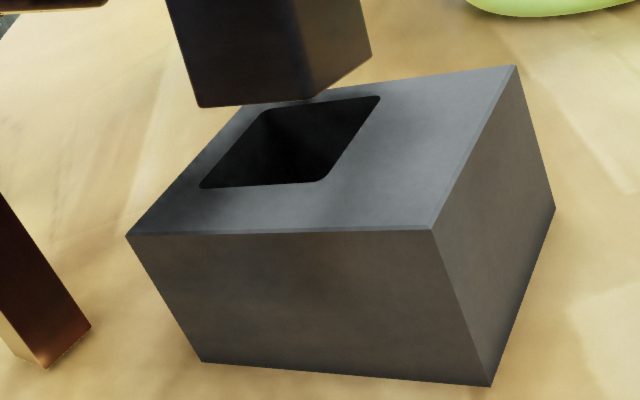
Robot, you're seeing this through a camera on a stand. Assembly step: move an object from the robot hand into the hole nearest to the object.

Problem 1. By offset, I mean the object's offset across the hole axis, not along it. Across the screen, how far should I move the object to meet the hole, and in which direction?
5.5 mm to the left
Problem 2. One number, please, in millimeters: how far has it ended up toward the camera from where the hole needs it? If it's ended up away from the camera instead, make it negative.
-6.8 mm
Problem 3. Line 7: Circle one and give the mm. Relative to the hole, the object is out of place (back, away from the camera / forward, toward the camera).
Back, away from the camera, 6.8 mm
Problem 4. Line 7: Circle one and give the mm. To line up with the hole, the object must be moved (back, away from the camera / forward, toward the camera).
Forward, toward the camera, 6.8 mm
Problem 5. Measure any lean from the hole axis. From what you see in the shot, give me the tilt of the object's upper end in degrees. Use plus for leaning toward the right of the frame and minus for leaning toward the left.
9.3°
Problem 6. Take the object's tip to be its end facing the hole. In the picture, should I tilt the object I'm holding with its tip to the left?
No
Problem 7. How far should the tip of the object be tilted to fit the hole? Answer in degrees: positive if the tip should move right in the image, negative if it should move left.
+9.3°
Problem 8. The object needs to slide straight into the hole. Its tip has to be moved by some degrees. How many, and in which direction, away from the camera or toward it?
8.1 degrees, away from the camera.
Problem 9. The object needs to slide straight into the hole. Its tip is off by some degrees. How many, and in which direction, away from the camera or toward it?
8.1 degrees, toward the camera.
